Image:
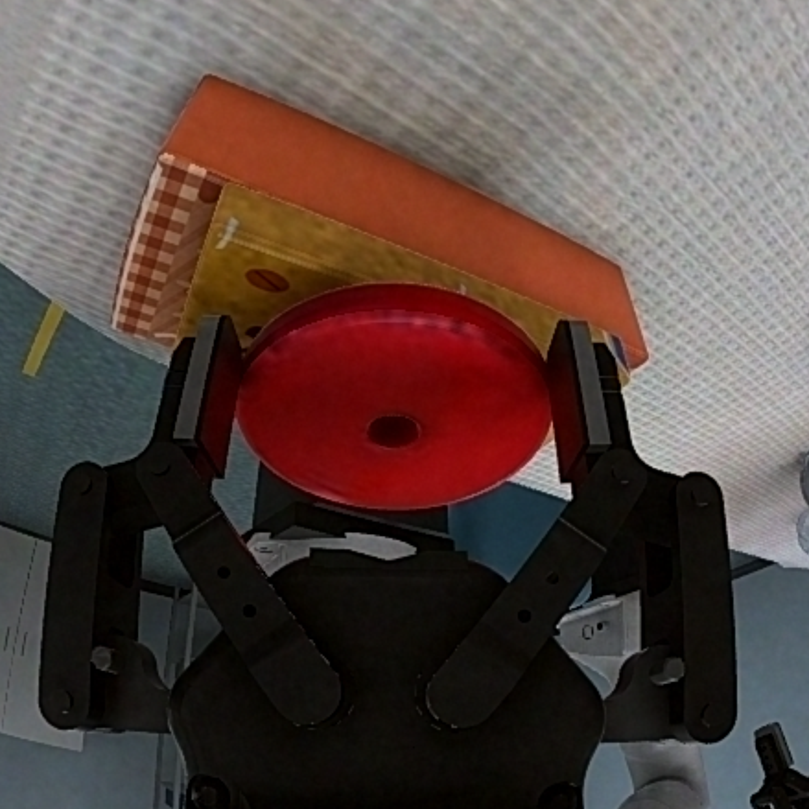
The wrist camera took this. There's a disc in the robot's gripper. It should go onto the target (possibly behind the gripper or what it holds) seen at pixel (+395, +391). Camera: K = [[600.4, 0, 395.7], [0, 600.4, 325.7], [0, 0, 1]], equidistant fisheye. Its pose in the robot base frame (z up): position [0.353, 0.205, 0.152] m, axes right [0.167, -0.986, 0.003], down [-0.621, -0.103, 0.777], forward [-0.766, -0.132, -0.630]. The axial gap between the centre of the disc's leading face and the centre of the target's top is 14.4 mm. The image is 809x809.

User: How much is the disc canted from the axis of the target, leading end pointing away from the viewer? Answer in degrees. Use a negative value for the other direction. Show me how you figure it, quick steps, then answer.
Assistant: Leading end at [394, 399]
10 mm back along its center line: [393, 424]
If it were straight, that would be at [394, 427]
The difference has a component of 2.5 px toward the viewer
At about 1.66 px/mm, that's 2.5 / 1.66 = 1.5 mm
Its tail end leans asin(1.5 / 10) = 9° that way, so its leading end points away from the viewer
Answer: 9
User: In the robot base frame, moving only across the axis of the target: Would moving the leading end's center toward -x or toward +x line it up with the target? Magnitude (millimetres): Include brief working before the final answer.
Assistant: Move to the right ≈ 0.6 mm, along [0.17, -0.99, 0.00]
Move away from the viewer ≈ 18.2 mm, along [-0.99, -0.17, 0.00]
x: 0.6 × 0.17 + 18.2 × -0.99 = -17.9 mm
Answer: -x, 17.9 mm
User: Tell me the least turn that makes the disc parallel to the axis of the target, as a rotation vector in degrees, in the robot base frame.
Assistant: [2, -8, 0]
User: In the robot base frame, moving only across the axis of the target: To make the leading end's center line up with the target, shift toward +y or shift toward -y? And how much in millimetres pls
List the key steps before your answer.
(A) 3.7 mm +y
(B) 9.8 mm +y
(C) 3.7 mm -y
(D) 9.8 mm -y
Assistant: Move to the right ≈ 0.6 mm, along [0.17, -0.99, 0.00]
Move away from the viewer ≈ 18.2 mm, along [-0.99, -0.17, 0.00]
y: 0.6 × -0.99 + 18.2 × -0.17 = -3.7 mm
Answer: C
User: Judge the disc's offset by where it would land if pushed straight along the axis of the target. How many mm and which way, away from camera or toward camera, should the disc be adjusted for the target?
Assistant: 18.2 mm away from the camera.
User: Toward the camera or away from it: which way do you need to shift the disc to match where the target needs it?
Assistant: Away
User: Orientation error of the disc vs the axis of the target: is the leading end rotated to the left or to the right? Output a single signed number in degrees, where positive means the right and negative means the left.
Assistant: 1
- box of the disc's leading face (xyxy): [243, 278, 545, 481]
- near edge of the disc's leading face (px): [394, 278]
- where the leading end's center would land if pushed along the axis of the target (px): [393, 360]
